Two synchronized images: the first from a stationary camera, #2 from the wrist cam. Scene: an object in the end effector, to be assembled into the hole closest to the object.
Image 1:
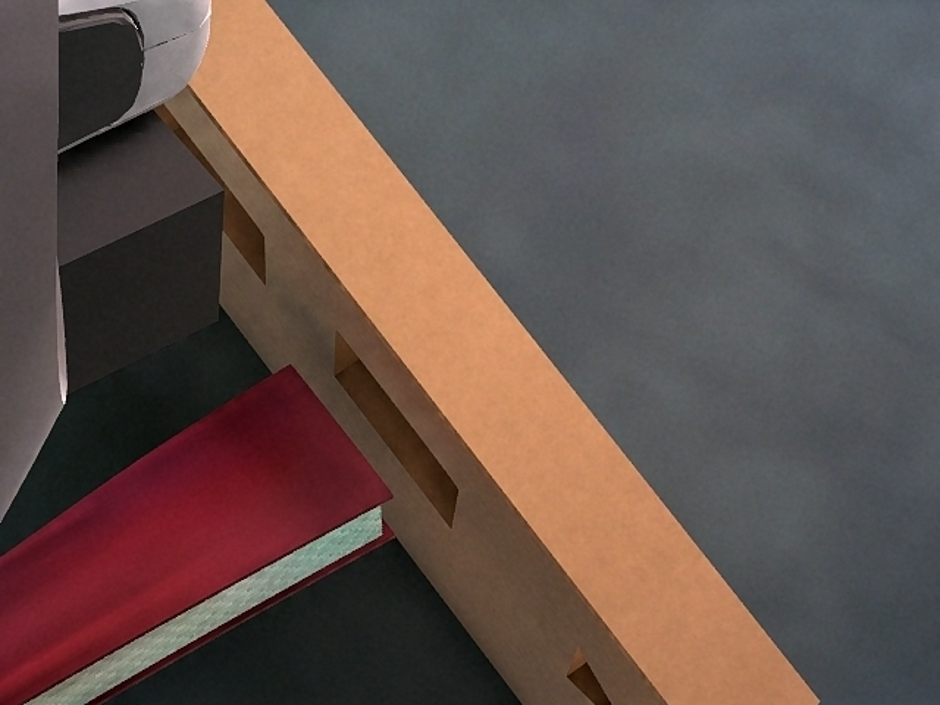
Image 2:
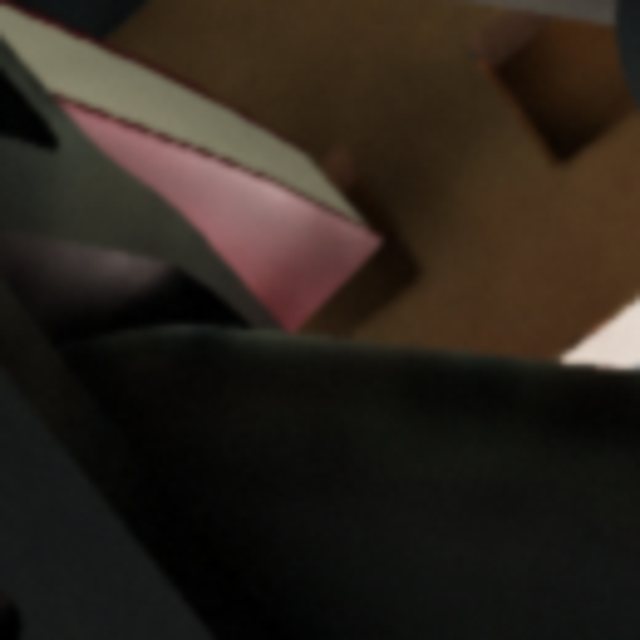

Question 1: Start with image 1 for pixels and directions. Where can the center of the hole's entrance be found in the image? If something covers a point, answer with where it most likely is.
(394, 429)
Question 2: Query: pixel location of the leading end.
(343, 449)
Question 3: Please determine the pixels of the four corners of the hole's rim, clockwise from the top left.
(335, 327), (459, 488), (451, 529), (333, 375)
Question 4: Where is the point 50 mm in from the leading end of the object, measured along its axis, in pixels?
(111, 600)
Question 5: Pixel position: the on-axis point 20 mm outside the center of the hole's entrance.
(305, 489)
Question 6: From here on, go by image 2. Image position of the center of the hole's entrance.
(281, 289)
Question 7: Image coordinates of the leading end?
(260, 278)
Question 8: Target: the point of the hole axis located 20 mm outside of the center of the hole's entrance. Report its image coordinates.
(207, 256)
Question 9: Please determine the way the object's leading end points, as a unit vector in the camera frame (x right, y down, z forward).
[0.55, 0.23, 0.80]
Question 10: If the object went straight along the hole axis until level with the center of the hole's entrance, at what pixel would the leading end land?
(296, 294)
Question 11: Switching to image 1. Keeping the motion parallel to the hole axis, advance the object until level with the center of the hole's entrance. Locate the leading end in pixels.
(389, 419)
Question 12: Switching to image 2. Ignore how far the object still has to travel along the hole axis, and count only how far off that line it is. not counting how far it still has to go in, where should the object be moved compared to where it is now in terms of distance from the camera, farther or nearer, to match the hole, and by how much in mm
farther, 3 mm
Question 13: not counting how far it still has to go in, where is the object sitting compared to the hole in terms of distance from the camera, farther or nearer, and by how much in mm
nearer, 3 mm
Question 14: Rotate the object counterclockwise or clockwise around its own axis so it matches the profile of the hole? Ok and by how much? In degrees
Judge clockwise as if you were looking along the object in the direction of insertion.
clockwise, 8°
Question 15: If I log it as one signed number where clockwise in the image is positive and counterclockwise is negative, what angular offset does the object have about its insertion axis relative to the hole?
-8°
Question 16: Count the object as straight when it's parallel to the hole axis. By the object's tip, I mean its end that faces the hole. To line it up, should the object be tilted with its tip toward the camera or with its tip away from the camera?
Tilt it 2° with its tip toward the camera.
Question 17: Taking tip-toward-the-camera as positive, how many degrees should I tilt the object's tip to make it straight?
2 degrees
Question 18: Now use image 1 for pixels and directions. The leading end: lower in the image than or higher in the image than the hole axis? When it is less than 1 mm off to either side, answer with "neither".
higher
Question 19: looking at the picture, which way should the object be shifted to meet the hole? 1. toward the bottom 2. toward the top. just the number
1
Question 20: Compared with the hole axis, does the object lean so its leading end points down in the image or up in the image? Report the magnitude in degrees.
down, 1°
